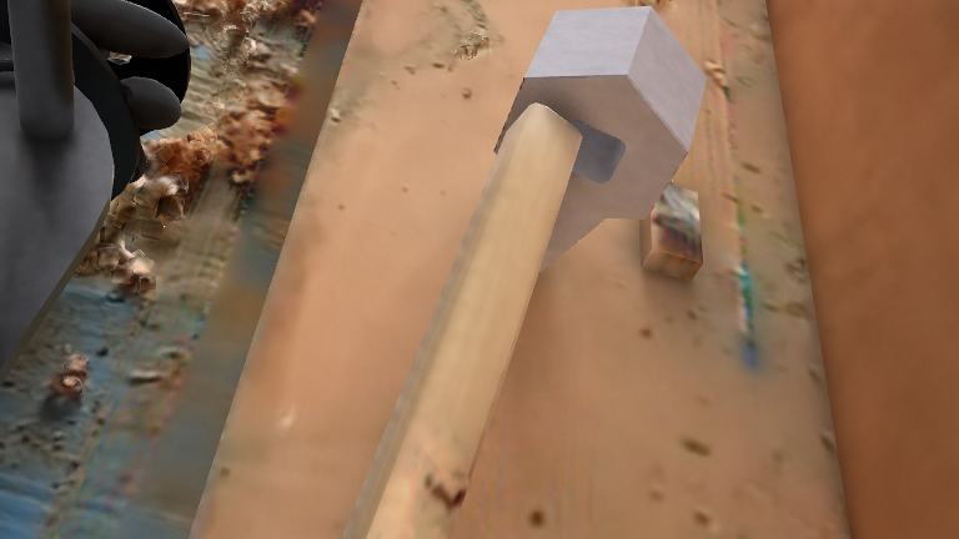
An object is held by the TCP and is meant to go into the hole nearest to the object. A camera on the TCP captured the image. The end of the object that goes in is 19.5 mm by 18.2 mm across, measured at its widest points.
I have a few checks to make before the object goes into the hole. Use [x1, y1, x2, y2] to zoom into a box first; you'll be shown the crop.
[440, 0, 720, 280]
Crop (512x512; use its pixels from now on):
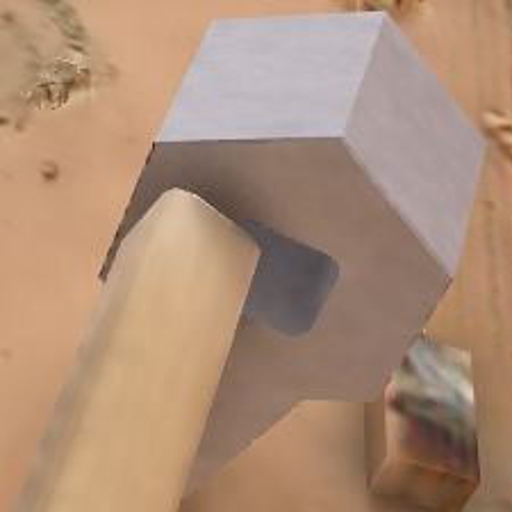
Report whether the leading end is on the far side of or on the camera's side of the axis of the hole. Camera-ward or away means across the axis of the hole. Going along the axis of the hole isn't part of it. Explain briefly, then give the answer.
Leading end at (192, 242), hole at (269, 279)
Gap along the axis ≈ 5.6 mm
Pushed straight in, it lands at (200, 222)
Its miss has a component of 27.7 px towards the camera
Scale that way ≈ 4.71 px/mm
Offset = 27.7 / 4.71 = 5.9 mm
Answer: Camera's side
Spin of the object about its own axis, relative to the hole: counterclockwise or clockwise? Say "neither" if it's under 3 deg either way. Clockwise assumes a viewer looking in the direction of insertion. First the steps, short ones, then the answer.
Across its leading end, its midline runs from (149, 210) to (234, 273)
Matched to the hole, that would run from (143, 220) to (241, 263)
So it's rolled about 16° clockwise
Answer: Clockwise
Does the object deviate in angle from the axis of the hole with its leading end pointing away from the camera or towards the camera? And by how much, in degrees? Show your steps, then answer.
Leading end at (192, 242)
50 mm back along its center line: (126, 425)
If it were straight, that would be at (109, 439)
The difference has a component of 18.8 px towards the camera
At about 4.86 px/mm, that's 18.8 / 4.86 = 3.9 mm
Its back end leans asin(3.9 / 50) = 4° that way, so its leading end points away from the camera
Answer: 4 deg away
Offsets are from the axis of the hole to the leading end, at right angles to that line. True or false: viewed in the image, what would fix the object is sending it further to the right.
True
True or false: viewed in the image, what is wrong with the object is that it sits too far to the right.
False
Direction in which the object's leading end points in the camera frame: [0.24, -0.64, 0.73]
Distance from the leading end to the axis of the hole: 15.4 mm
